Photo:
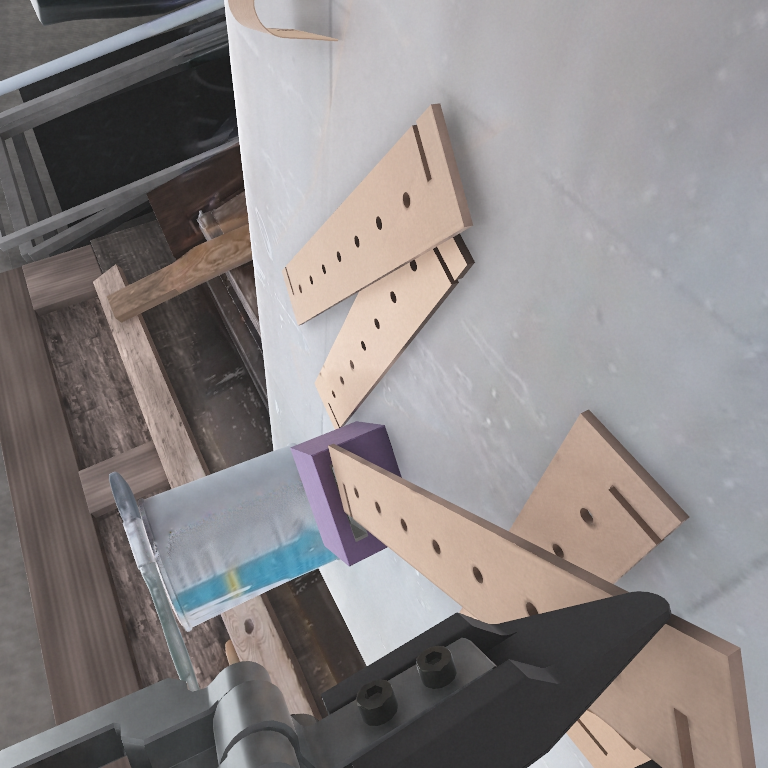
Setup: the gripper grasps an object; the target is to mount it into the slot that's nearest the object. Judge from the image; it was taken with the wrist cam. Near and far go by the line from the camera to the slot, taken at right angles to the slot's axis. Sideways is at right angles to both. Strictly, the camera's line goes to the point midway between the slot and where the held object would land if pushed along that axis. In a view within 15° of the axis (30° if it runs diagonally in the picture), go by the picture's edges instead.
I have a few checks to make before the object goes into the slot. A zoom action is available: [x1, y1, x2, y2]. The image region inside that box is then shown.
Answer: [290, 350, 510, 570]
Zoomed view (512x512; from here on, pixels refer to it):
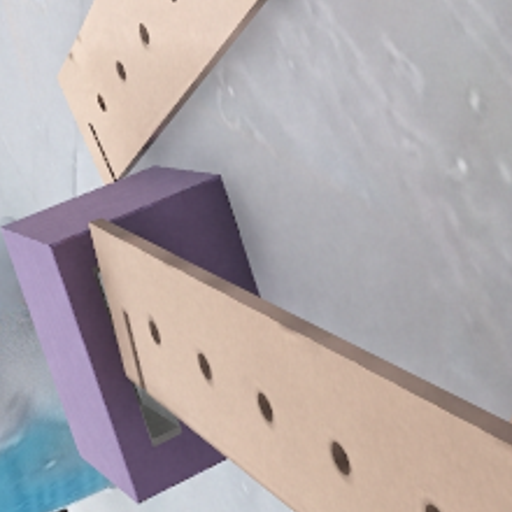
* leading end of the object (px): (114, 297)
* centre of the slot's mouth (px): (137, 351)
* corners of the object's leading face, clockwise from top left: (88, 222), (102, 218), (139, 371), (126, 376)
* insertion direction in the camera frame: [-0.40, 0.01, 0.92]
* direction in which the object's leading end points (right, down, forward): [-0.40, -0.06, 0.91]

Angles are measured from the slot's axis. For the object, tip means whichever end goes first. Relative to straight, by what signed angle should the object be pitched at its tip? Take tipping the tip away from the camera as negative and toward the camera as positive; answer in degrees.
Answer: -2°

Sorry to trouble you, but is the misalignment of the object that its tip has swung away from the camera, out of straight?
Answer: No

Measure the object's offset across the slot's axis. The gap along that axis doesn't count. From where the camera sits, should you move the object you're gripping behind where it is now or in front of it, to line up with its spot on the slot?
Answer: Behind

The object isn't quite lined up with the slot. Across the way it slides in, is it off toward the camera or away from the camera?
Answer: toward

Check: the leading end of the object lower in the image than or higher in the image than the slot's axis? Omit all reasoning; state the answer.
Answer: higher

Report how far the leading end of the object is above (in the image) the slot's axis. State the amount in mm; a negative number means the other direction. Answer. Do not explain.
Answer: 8

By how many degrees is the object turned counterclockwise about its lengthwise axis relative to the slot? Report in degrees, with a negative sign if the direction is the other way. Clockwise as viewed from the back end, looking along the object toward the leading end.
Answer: -4

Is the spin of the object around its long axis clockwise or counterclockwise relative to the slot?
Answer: clockwise

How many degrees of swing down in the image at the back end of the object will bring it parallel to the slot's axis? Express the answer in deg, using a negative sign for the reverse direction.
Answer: -4
